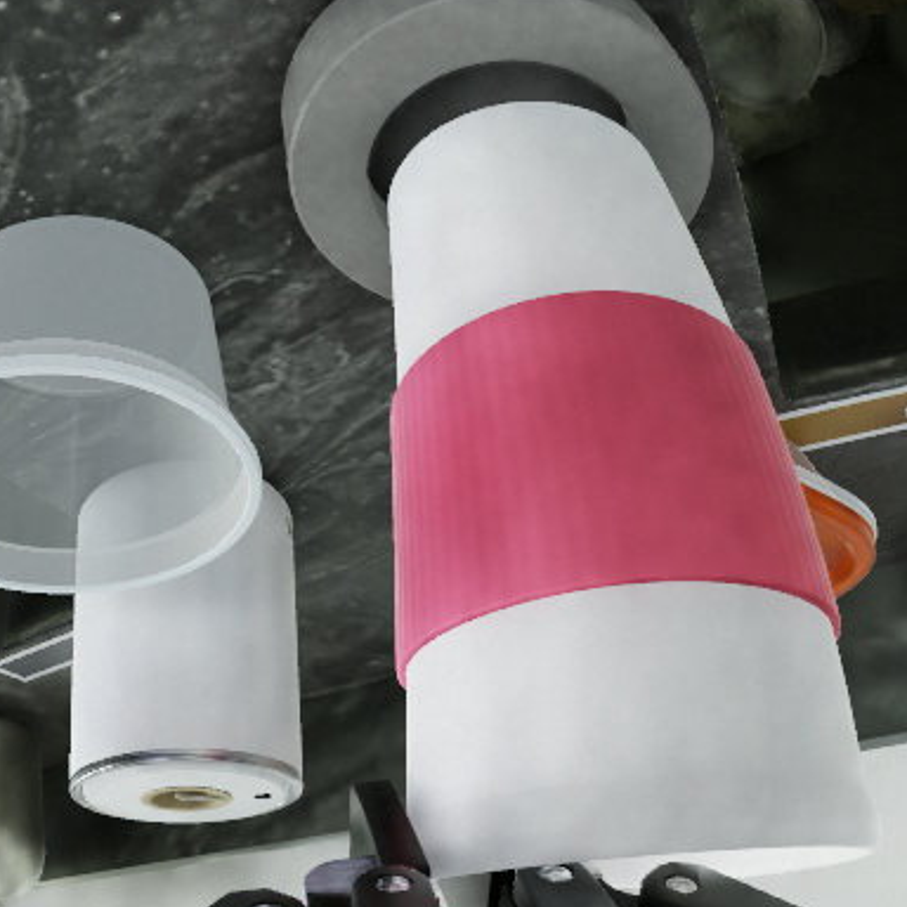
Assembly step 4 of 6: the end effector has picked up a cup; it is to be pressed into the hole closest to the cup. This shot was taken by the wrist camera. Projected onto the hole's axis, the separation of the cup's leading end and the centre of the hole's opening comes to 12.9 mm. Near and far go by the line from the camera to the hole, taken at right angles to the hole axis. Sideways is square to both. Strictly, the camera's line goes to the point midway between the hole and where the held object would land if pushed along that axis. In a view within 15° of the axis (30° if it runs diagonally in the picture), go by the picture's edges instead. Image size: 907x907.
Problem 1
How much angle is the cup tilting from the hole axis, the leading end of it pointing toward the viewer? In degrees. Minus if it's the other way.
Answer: 5

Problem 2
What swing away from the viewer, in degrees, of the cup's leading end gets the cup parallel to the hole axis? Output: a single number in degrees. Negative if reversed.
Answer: 5

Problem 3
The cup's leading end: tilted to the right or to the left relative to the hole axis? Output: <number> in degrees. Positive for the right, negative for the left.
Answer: 3

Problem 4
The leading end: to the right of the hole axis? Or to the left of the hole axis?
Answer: Right
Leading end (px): (525, 202)
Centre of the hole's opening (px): (507, 175)
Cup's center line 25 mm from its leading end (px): (545, 274)
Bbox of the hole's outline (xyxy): [366, 60, 643, 272]
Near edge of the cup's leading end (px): (487, 104)
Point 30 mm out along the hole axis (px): (533, 248)
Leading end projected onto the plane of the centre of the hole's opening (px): (514, 172)
